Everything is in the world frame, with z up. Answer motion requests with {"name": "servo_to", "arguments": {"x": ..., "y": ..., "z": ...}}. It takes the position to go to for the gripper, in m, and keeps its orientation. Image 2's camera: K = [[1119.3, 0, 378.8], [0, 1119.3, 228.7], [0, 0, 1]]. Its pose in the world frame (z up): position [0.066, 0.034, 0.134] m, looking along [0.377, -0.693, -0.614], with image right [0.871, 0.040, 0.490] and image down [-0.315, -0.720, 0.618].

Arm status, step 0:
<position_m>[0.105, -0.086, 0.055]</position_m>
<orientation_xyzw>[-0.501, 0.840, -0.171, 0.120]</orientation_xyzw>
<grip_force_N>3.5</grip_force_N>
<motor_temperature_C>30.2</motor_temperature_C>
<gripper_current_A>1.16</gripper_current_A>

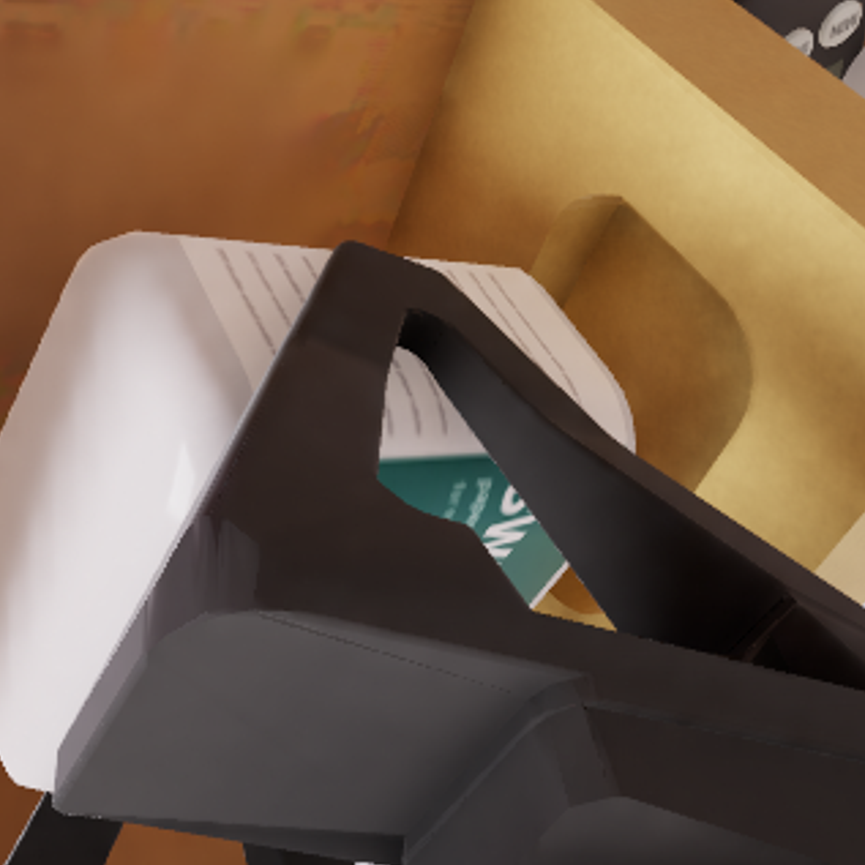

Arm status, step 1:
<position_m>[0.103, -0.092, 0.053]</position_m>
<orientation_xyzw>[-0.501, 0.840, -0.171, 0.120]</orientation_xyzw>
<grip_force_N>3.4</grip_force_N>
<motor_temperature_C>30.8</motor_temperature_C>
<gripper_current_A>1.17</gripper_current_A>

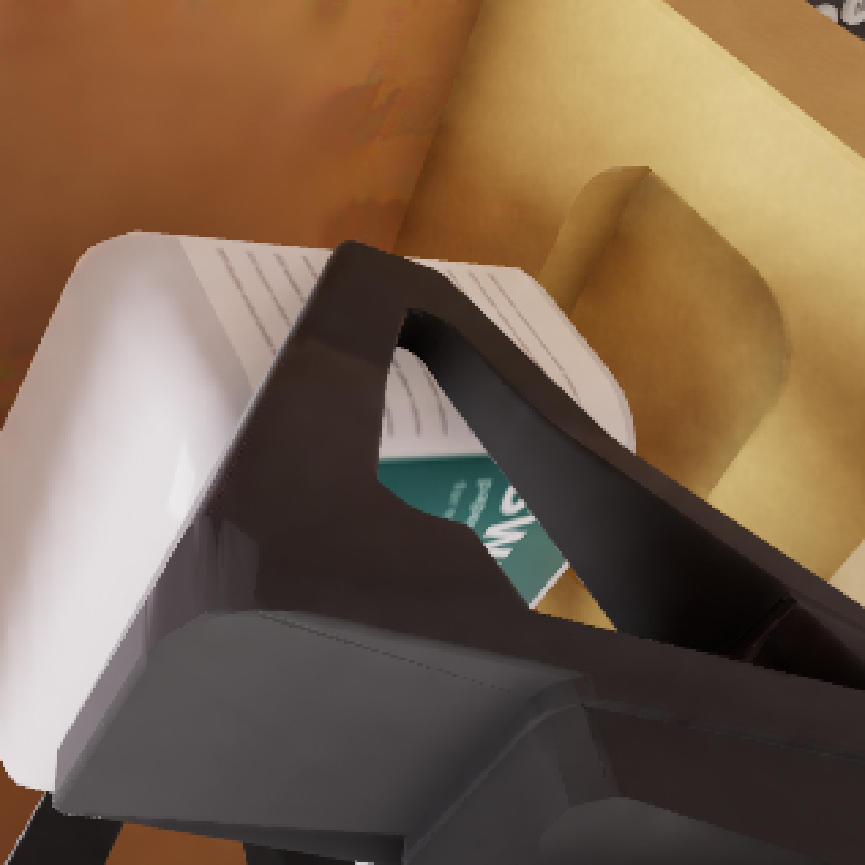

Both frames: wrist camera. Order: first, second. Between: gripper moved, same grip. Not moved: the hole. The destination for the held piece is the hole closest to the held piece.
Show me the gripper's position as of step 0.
[0.105, -0.086, 0.055]
